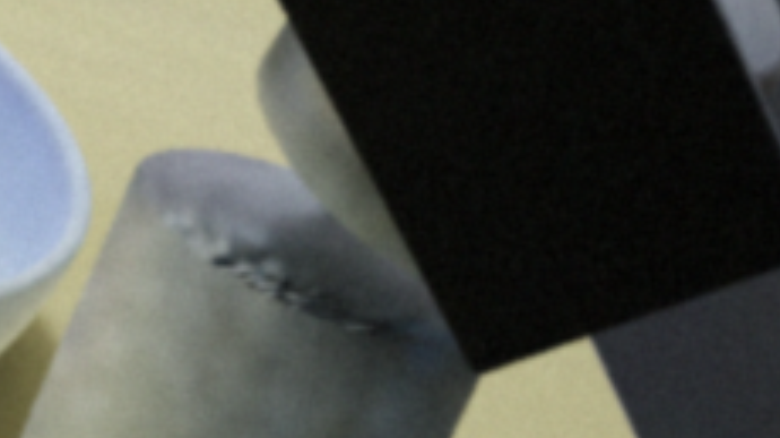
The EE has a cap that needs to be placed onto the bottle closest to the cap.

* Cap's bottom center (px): x=432, y=185
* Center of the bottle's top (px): x=318, y=247
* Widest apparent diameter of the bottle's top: 400 px
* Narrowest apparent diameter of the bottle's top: 132 px
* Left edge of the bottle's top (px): x=135, y=165
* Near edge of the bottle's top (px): x=288, y=309
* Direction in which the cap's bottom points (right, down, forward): [-0.45, 0.73, 0.52]
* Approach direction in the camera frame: [-0.34, 0.86, 0.38]
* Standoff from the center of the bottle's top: 5.9 mm
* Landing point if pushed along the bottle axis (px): x=397, y=260
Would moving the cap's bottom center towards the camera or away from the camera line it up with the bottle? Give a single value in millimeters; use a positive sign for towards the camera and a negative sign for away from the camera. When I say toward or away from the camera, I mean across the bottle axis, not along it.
4.2
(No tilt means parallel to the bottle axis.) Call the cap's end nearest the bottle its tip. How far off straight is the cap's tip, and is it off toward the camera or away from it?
8.2°, away from the camera
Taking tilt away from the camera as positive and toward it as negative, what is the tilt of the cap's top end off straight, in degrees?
-8.2°
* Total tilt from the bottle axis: 12.7 degrees
